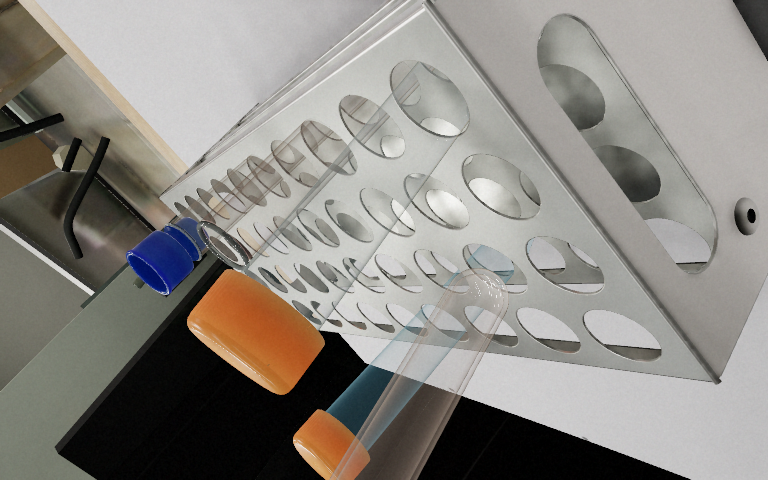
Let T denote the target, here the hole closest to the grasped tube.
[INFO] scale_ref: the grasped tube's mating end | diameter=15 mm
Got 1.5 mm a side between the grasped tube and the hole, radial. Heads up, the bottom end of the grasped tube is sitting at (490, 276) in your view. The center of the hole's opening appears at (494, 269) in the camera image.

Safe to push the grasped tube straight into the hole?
Not yet. Swing the grasped tube's back end 3.2 deg left and 7.7 deg to the far side, pivoting on its leading end. Then guide it straight in.
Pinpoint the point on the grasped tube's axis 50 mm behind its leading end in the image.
(389, 451)
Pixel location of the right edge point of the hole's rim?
(525, 290)
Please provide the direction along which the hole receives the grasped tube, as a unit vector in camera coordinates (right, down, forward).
[0.57, -0.72, 0.40]
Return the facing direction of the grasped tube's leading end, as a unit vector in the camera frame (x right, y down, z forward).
[0.50, -0.69, 0.52]
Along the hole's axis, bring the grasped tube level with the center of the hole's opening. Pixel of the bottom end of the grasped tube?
(495, 268)
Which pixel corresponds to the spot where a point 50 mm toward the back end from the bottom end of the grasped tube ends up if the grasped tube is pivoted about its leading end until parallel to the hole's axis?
(374, 449)
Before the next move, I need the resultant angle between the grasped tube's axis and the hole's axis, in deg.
8.4 deg
